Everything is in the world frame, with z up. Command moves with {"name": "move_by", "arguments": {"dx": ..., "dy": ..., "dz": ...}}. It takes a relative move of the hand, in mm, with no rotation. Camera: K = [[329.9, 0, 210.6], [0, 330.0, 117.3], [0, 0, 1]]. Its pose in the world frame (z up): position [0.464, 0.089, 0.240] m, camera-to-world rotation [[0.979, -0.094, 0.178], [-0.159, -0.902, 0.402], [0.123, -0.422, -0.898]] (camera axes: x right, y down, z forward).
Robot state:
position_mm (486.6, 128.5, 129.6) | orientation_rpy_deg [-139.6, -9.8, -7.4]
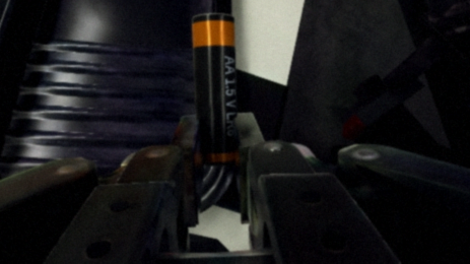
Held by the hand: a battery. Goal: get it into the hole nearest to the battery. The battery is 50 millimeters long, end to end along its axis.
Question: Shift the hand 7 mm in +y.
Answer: {"name": "move_by", "arguments": {"dx": 0.0, "dy": 7.0, "dz": 0.0}}
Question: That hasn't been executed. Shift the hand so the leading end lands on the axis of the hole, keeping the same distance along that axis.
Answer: {"name": "move_by", "arguments": {"dx": 1.7, "dy": -2.0, "dz": 1.7}}
